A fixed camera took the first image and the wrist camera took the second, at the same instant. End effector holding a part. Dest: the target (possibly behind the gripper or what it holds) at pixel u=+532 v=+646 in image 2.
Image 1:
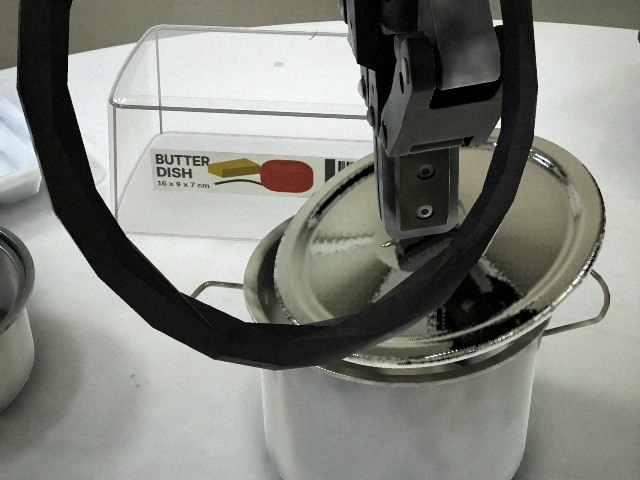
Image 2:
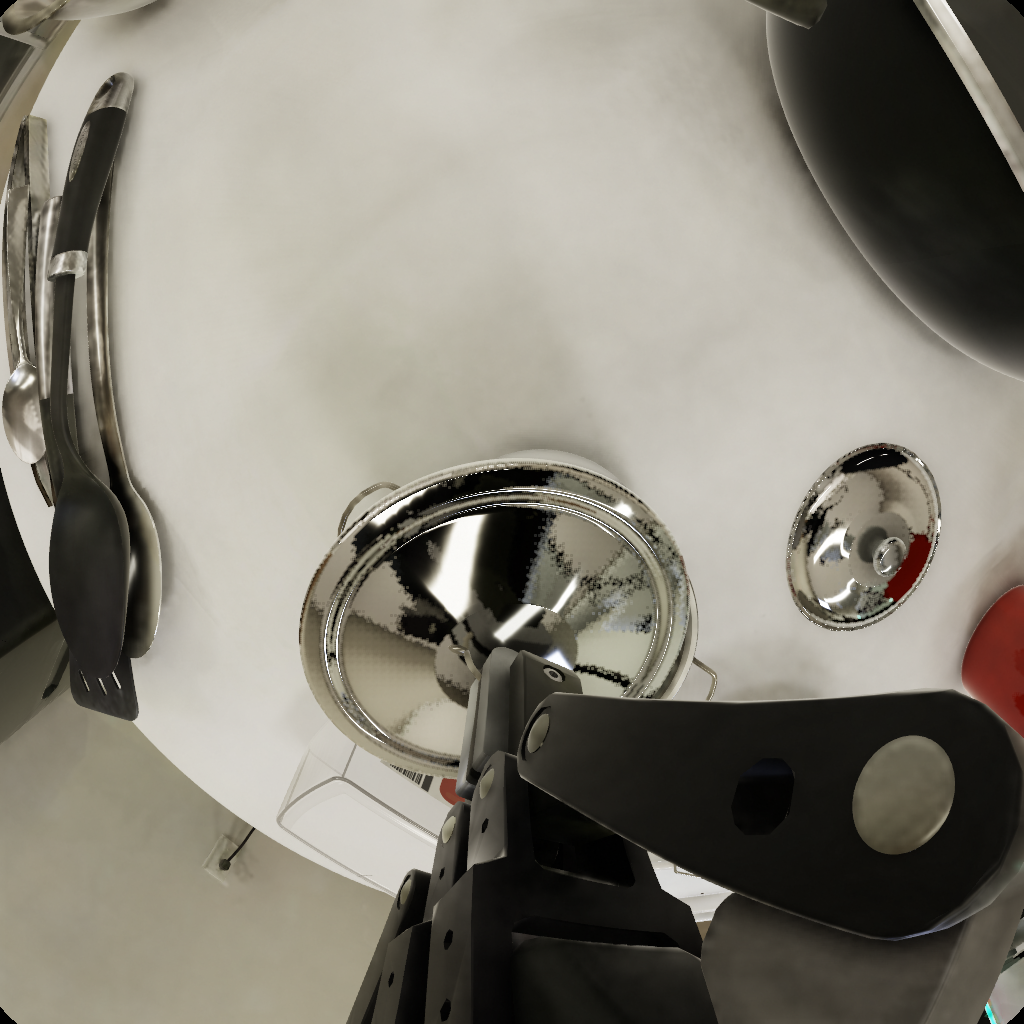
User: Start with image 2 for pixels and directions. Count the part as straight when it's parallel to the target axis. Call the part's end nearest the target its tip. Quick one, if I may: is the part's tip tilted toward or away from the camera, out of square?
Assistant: Toward

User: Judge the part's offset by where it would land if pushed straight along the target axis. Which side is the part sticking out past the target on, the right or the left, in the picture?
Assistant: left

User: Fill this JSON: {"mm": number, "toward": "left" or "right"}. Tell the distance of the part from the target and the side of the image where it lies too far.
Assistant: {"mm": 6.9, "toward": "left"}

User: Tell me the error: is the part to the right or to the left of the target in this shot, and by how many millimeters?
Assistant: To the left, 6.9 millimeters

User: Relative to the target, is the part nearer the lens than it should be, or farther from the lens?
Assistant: Nearer

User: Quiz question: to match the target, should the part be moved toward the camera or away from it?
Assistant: Away from it

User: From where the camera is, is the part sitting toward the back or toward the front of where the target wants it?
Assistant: front

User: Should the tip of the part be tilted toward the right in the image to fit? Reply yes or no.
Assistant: yes

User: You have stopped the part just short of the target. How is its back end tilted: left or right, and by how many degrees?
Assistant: Right, 17°

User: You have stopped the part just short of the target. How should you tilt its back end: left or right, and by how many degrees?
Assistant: Left, 17°
